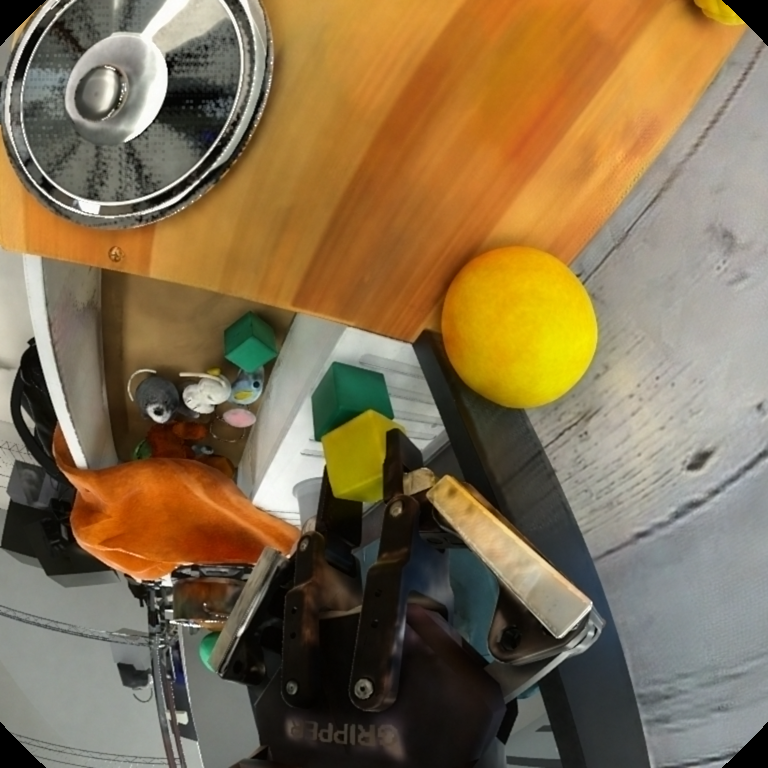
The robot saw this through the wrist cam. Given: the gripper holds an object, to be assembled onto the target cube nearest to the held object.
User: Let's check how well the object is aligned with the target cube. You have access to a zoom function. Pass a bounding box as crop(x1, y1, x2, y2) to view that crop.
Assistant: crop(260, 350, 420, 510)
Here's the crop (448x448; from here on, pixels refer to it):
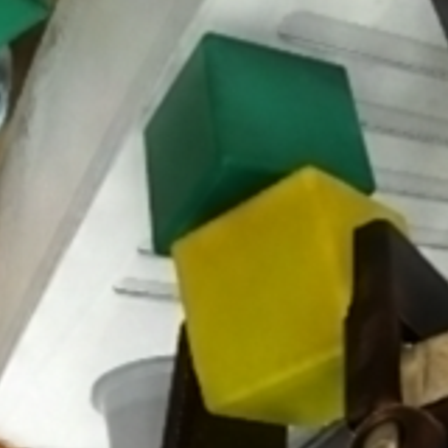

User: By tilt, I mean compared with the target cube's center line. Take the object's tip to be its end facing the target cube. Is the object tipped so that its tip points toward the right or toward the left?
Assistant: Its tip points toward the left.

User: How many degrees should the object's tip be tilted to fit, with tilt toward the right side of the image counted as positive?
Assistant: 3°

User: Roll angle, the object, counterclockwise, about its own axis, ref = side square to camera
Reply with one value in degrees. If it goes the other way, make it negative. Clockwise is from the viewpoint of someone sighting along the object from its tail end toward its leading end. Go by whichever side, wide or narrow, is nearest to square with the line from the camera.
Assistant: 30

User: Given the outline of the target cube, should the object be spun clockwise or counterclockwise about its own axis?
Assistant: counterclockwise

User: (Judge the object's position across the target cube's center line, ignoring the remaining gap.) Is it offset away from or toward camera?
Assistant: Toward

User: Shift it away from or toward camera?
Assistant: Away

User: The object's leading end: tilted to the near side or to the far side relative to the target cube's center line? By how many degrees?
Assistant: near side, 5°

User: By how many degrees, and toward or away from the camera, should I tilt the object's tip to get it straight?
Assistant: 5 degrees, away from the camera.

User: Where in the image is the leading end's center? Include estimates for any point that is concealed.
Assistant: (290, 227)

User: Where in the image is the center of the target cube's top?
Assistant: (264, 227)

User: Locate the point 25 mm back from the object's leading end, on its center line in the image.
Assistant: (327, 367)

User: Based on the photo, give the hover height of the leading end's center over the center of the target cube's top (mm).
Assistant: 2.9 mm

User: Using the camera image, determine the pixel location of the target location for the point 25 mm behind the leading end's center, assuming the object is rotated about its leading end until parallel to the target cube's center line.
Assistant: (318, 363)

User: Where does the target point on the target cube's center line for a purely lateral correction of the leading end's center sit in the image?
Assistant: (267, 241)

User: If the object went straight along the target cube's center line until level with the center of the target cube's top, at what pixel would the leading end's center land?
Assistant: (287, 213)

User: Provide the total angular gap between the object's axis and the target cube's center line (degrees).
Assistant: 6°
